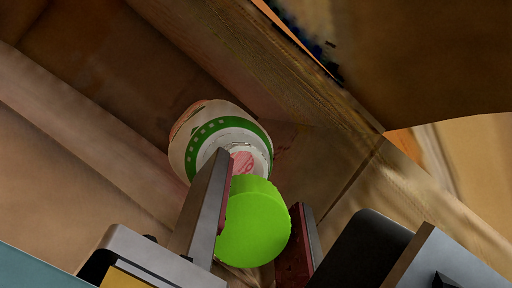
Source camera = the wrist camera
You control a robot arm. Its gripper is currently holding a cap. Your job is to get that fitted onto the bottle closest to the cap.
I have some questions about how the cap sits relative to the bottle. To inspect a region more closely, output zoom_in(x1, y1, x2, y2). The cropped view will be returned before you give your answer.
zoom_in(130, 120, 290, 280)
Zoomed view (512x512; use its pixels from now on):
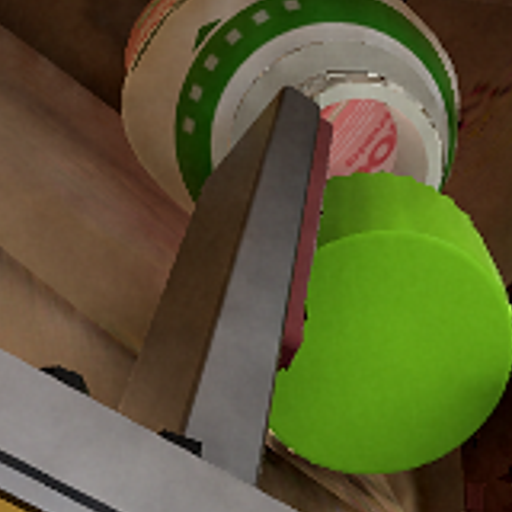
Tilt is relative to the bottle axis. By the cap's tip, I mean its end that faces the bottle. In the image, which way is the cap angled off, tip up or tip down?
Tip up
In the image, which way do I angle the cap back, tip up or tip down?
Tip down
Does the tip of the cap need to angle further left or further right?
Further left
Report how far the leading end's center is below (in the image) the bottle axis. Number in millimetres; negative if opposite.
+10.4
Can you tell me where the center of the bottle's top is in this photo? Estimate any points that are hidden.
(358, 169)
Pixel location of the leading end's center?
(365, 291)
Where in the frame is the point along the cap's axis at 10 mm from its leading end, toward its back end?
(375, 330)
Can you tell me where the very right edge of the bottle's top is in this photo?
(442, 165)
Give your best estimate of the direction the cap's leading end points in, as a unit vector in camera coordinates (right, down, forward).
[-0.15, -0.25, 0.96]
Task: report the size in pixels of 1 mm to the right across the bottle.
6.9
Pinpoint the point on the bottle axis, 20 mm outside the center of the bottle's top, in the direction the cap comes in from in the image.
(389, 201)
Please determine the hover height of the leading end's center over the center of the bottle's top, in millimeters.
23.3
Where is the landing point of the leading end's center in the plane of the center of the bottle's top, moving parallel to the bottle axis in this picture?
(332, 241)
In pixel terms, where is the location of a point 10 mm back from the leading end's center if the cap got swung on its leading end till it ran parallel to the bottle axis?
(382, 318)
